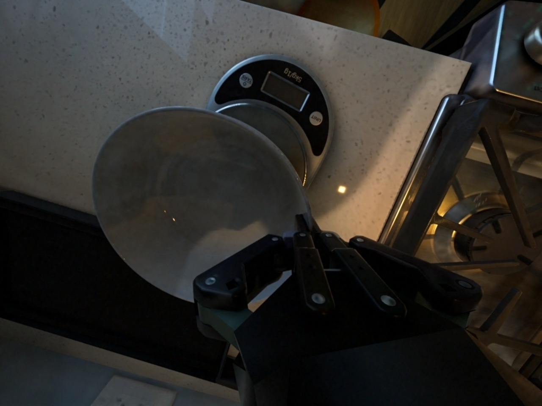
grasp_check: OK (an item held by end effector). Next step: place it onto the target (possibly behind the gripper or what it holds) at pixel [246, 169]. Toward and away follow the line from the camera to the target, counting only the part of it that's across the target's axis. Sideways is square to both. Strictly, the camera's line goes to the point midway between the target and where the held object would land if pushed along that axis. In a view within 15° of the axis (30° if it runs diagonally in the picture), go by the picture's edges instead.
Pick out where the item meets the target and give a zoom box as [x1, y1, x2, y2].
[80, 70, 350, 340]
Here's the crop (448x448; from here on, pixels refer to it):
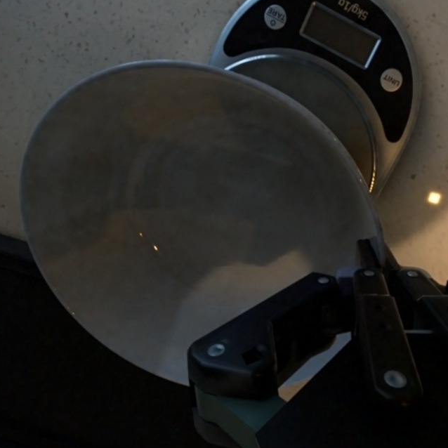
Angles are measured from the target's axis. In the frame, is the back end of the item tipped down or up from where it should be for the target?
down
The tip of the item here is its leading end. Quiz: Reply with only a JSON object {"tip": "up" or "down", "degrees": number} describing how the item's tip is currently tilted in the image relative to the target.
{"tip": "up", "degrees": 8}
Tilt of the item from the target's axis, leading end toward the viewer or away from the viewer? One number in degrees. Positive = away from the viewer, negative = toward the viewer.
-7
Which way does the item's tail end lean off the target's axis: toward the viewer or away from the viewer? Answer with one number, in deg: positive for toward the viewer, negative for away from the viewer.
-7
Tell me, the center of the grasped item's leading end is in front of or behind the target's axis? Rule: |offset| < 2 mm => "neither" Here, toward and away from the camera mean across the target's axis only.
behind
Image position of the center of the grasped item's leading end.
(243, 211)
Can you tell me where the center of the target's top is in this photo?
(275, 165)
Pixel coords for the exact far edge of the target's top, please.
(195, 212)
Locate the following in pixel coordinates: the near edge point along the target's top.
(365, 111)
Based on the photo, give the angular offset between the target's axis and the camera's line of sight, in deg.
12
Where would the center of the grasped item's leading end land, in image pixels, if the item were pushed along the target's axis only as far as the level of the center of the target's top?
(250, 206)
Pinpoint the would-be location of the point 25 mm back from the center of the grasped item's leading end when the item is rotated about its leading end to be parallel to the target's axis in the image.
(231, 220)
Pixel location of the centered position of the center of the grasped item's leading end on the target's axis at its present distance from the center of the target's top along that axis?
(270, 166)
